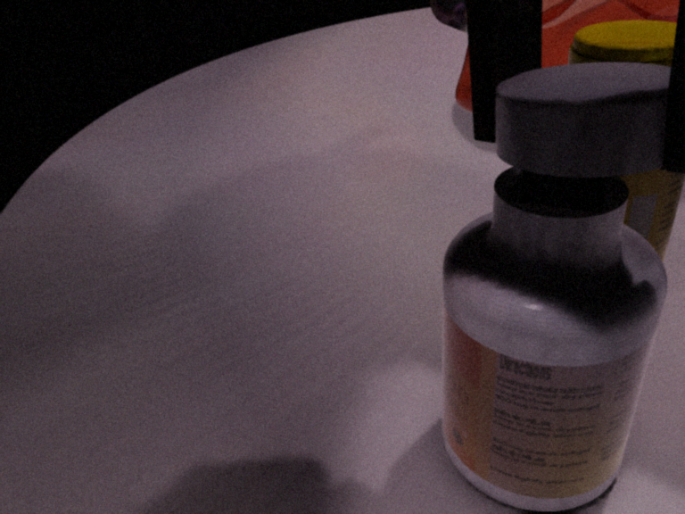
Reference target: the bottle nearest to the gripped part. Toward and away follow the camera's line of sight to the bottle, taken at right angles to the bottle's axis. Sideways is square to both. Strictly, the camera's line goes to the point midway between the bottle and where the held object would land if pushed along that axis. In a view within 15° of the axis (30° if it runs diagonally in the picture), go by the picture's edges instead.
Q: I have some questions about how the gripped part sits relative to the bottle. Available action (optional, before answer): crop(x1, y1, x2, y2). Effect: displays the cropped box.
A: crop(345, 10, 685, 350)
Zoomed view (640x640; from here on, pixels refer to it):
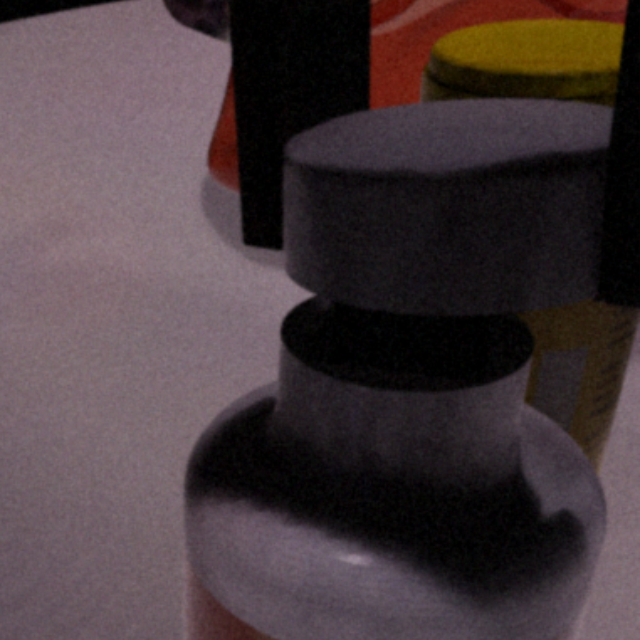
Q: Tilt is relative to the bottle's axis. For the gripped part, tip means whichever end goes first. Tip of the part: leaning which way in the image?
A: Right
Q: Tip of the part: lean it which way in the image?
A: Left
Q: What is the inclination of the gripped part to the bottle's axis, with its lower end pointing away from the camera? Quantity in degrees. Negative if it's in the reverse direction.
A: -4
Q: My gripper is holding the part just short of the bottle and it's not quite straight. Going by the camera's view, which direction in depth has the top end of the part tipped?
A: Away from the camera
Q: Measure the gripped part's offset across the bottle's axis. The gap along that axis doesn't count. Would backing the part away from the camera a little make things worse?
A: No
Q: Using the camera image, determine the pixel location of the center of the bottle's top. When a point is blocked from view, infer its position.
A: (403, 332)
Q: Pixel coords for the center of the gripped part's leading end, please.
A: (451, 256)
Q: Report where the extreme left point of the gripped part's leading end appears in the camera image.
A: (285, 256)
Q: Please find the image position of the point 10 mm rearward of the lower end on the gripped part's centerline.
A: (458, 172)
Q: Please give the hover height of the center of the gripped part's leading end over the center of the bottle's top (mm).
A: 11.9 mm
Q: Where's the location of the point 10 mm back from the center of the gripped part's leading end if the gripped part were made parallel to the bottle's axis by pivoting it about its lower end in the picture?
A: (463, 174)
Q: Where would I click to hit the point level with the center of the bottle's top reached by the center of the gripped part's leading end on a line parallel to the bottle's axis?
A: (438, 344)
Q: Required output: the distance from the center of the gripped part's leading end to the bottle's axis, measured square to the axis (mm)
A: 5.0 mm
